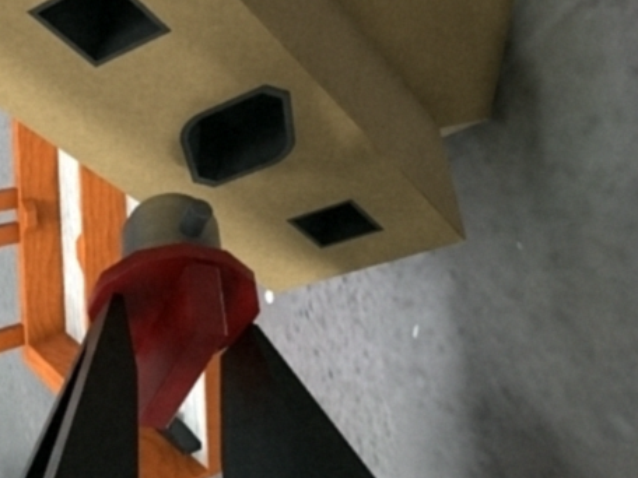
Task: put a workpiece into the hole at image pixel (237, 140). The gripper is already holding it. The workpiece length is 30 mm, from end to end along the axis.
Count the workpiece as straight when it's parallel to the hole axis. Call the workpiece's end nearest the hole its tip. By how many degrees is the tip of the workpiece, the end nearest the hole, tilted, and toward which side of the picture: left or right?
6° to the left
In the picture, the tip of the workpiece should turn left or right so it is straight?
right
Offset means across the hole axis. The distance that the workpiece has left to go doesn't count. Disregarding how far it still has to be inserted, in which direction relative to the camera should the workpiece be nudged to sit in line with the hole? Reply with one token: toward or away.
toward
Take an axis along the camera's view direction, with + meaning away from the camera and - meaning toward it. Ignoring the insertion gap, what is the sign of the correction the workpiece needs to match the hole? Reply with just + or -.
-
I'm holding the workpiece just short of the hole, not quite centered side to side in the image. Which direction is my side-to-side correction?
Rightward.
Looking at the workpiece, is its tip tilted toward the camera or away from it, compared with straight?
away
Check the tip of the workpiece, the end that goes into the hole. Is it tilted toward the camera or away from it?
Away from it
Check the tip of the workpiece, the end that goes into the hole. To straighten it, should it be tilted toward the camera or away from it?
Toward the camera
